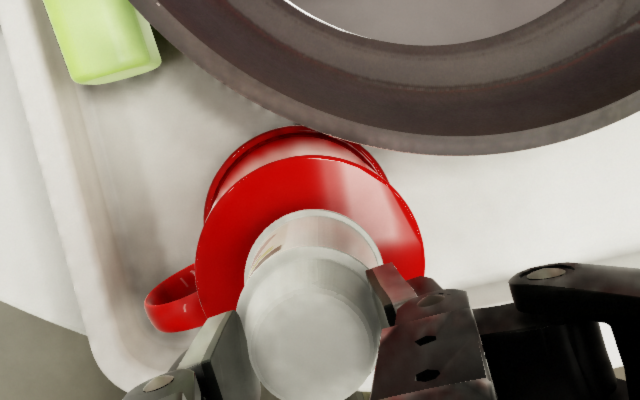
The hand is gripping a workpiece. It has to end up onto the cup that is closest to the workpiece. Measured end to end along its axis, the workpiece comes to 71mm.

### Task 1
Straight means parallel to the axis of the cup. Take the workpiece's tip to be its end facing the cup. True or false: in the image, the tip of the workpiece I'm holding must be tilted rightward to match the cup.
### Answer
False
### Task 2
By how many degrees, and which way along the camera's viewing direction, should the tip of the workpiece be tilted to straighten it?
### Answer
6.5° toward the camera
